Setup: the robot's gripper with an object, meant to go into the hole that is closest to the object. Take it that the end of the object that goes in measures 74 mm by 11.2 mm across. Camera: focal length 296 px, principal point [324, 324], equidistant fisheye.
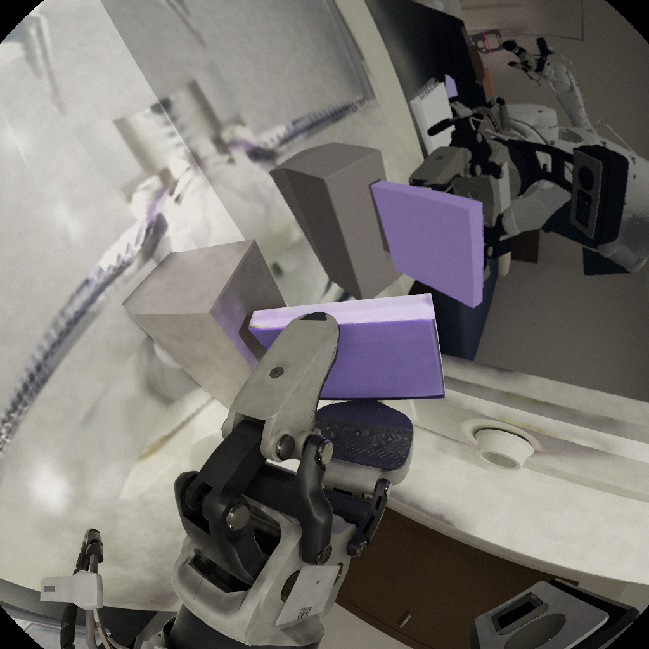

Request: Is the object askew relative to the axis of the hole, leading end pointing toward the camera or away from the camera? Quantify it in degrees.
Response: away, 7°
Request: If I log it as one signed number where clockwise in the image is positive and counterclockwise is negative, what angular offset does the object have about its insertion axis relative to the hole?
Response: -2°
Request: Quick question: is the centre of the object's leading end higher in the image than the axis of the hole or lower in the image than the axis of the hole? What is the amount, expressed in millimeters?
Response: higher, 3 mm
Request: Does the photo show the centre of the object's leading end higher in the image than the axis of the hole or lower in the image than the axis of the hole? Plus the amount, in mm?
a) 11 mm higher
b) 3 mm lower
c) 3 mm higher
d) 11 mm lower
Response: c
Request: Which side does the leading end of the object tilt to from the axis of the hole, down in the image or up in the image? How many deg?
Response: down, 4°
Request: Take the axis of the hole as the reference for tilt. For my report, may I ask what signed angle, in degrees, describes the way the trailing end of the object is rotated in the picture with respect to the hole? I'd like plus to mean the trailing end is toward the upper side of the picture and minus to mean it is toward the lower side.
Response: +4°
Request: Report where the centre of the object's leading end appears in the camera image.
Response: [288, 362]
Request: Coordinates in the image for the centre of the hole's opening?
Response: [273, 367]
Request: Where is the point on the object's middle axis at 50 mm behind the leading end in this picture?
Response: [379, 358]
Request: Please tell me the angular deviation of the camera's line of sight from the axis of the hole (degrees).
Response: 61°
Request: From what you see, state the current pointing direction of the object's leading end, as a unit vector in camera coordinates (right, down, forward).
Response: [-0.90, 0.08, 0.43]
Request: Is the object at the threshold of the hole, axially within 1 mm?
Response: no
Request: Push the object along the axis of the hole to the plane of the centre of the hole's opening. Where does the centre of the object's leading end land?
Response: [274, 361]
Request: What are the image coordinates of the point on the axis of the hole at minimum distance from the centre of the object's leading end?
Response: [287, 368]
